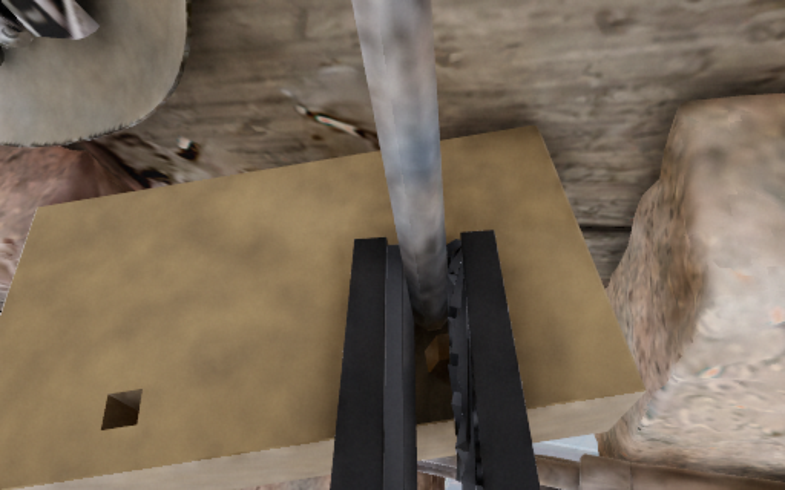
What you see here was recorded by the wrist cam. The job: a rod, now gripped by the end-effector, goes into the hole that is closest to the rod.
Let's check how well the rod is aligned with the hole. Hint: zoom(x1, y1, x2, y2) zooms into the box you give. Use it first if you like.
zoom(340, 230, 530, 420)
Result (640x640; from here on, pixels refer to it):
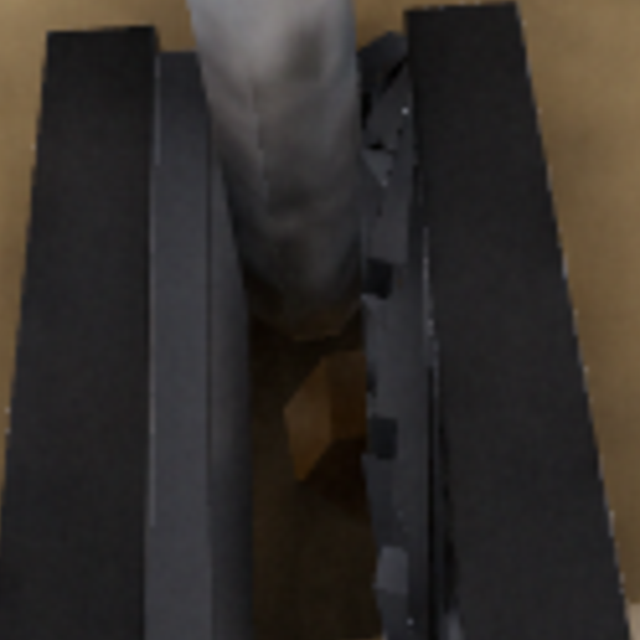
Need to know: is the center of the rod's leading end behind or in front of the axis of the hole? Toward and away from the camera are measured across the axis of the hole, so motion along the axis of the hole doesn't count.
Behind
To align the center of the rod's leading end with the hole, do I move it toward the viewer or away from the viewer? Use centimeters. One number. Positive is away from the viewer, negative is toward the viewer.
-0.9
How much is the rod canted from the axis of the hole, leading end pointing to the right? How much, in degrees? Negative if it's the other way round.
+0.8
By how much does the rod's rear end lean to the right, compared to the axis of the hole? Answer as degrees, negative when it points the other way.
-0.8
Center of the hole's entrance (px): (375, 429)
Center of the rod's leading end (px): (306, 289)
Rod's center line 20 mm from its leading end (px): (287, 139)
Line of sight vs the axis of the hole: 21.3°
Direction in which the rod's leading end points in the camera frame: [0.12, 0.56, 0.82]
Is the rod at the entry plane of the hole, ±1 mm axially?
No
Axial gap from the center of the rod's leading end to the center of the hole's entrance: 0.5 cm
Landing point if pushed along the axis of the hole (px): (309, 316)
